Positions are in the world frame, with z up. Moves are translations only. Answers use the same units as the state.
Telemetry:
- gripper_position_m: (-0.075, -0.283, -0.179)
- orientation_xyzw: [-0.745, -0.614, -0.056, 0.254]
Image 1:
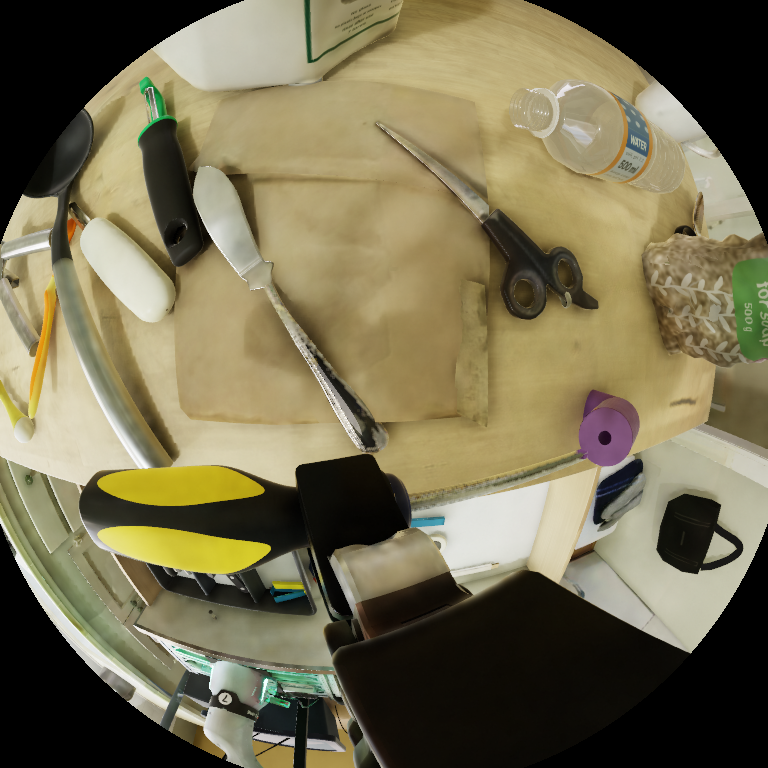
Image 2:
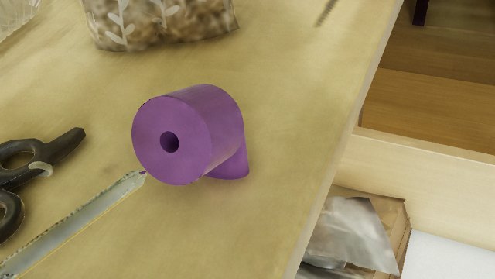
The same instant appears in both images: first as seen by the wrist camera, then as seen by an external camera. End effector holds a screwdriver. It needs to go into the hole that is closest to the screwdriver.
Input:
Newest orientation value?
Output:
[-0.745, -0.614, -0.056, 0.254]
